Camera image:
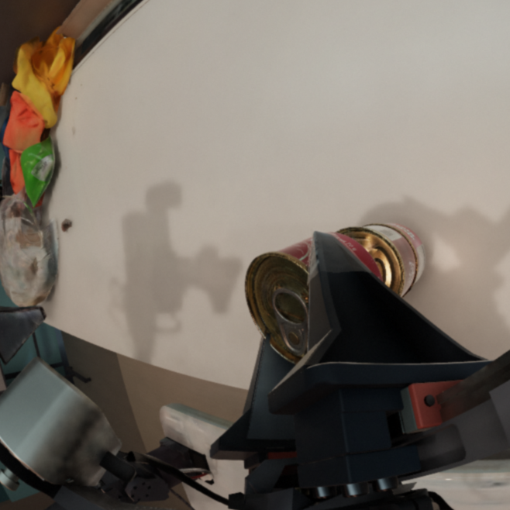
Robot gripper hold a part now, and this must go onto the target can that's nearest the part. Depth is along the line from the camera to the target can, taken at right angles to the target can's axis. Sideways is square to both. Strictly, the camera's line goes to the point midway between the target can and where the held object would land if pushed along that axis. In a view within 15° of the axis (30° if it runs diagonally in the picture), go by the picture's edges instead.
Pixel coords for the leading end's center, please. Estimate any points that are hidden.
[341, 282]
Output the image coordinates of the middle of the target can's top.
[356, 275]
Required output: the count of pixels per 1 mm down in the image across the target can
1.8
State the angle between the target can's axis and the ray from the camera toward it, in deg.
23.9°
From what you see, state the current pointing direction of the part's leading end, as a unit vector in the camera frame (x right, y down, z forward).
[0.65, -0.20, 0.73]
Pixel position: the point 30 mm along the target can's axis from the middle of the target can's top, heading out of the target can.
[333, 287]
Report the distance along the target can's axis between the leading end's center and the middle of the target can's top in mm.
19.6 mm
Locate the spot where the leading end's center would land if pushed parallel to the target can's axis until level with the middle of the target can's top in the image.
[355, 274]
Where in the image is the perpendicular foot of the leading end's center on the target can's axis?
[341, 282]
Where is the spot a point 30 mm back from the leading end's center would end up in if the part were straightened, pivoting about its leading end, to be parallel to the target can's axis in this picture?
[312, 295]
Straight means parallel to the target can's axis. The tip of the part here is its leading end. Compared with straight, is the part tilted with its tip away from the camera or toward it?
It's tilted with its tip toward the camera.
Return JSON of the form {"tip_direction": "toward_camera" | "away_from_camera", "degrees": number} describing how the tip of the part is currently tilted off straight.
{"tip_direction": "toward_camera", "degrees": 17.3}
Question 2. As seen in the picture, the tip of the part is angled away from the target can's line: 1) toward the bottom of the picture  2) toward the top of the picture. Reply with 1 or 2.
2
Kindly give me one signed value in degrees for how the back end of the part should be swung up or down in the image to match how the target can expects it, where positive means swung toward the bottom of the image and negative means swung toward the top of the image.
-4.1°
